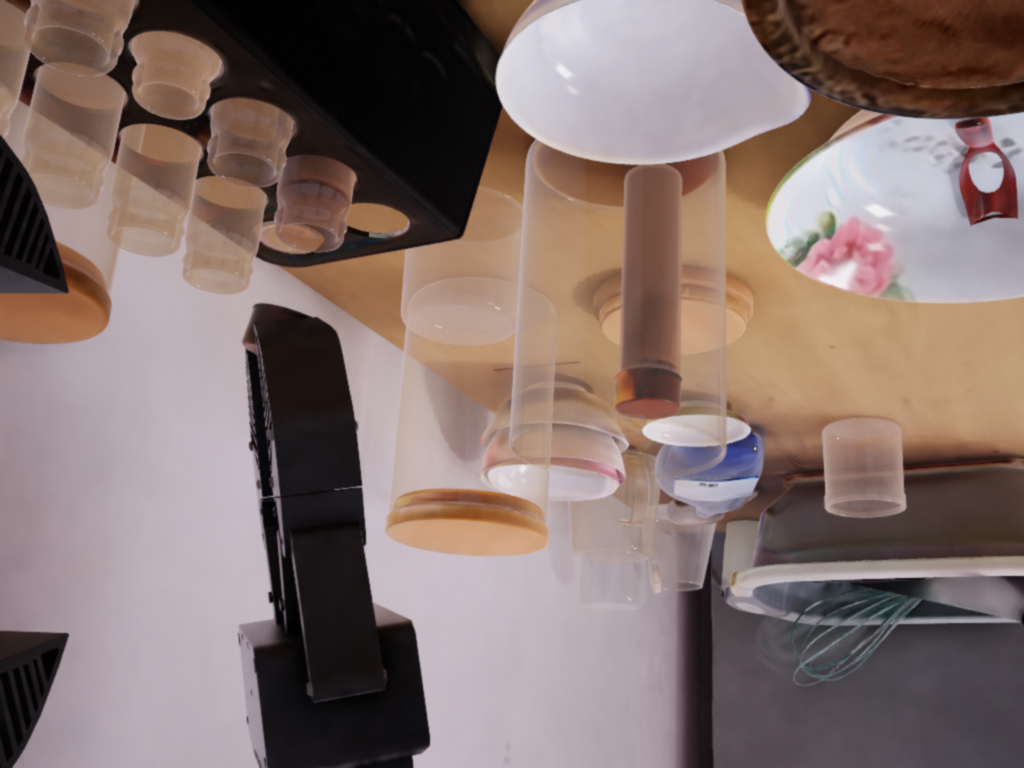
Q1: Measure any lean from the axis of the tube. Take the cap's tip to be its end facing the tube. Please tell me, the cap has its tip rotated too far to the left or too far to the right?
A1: Too far to the right.
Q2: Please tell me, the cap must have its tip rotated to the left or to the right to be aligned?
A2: To the left.
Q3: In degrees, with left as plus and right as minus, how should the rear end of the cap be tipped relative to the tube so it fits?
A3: -11.2°
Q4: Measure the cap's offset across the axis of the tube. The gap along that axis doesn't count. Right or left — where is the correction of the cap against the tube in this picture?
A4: Right
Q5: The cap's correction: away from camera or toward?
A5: Away from the camera.
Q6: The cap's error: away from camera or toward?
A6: Toward the camera.
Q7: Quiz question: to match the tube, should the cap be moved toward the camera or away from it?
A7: Away from it
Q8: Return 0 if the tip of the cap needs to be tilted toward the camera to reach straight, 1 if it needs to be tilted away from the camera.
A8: 1
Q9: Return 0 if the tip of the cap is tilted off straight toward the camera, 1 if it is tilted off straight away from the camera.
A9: 0
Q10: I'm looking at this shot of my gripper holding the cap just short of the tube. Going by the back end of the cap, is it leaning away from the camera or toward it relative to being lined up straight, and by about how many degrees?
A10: Away from the camera, 9.7°
